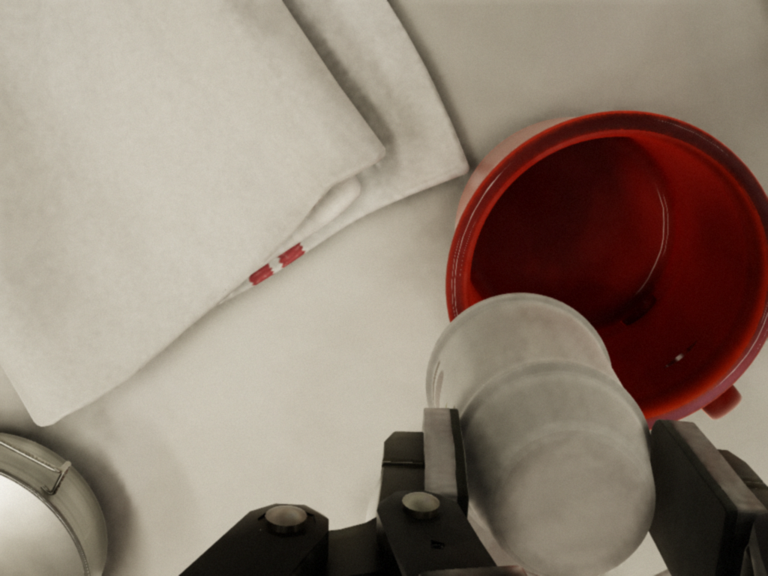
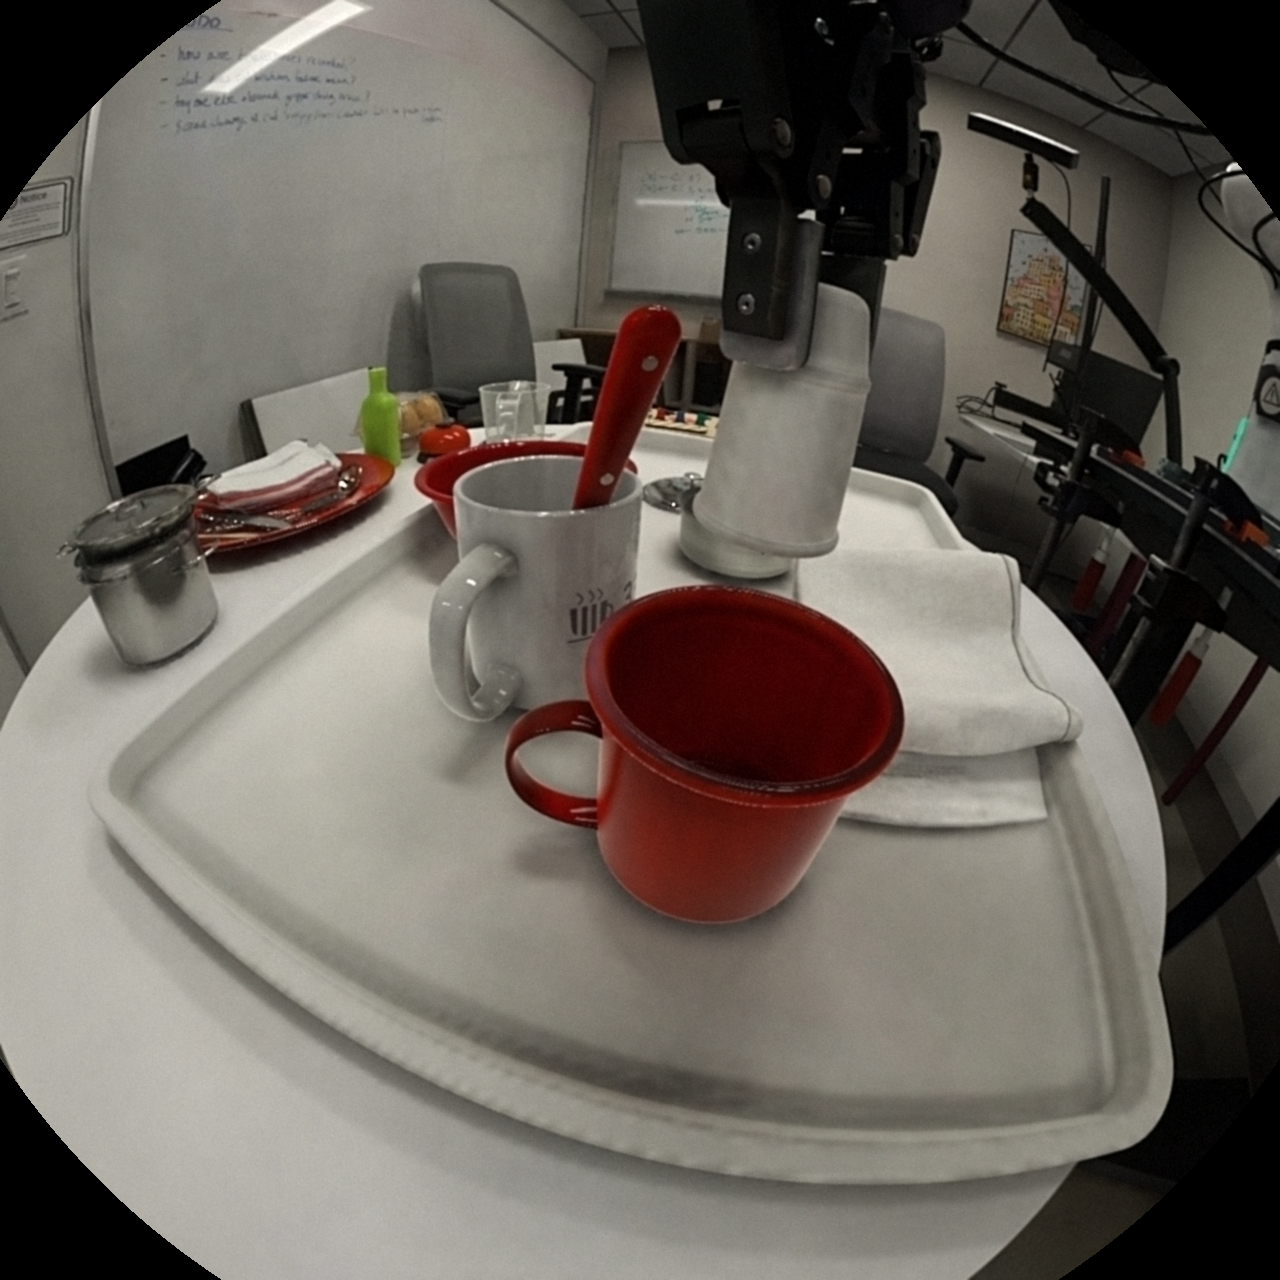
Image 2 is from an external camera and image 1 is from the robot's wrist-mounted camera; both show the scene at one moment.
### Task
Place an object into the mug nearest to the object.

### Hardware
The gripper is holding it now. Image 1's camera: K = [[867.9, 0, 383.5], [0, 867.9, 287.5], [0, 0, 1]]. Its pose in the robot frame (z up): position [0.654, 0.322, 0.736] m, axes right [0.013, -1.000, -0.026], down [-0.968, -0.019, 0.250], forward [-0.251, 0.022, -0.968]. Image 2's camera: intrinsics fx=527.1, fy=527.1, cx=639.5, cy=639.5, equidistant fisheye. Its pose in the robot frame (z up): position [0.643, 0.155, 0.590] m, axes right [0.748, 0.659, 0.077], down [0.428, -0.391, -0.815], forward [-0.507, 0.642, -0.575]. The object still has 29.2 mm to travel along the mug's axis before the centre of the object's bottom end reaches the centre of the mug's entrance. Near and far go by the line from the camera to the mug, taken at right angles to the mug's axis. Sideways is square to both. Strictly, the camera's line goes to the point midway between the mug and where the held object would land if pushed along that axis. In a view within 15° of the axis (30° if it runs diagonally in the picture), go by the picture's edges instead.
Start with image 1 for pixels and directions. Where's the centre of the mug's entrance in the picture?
(612,282)
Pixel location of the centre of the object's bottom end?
(517,382)
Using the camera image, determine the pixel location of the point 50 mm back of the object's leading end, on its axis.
(552,460)
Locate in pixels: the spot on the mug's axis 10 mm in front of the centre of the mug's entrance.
(621,291)
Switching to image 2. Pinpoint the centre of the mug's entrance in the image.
(752,665)
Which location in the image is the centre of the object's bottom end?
(765,521)
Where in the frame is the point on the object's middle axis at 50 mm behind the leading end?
(803,361)
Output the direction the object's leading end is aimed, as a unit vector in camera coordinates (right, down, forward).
[-0.12, 0.79, 0.61]
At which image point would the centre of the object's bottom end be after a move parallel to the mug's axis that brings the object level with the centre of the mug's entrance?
(748,603)
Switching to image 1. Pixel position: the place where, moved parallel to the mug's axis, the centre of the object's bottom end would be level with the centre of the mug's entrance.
(505,345)
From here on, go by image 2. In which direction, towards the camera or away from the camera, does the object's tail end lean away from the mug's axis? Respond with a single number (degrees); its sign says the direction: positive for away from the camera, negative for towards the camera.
-1.7
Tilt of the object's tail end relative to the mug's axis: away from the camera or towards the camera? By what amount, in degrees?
Towards, 1.7°
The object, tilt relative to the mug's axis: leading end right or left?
Left
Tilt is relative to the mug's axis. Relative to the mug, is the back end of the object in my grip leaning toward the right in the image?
Yes
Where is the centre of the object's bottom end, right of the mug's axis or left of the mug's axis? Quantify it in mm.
Left, 5 mm
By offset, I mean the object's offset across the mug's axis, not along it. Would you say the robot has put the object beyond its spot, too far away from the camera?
Yes
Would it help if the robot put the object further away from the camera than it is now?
No
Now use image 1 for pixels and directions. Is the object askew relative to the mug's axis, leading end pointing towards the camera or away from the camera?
Away
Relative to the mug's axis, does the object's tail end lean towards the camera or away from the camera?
Towards
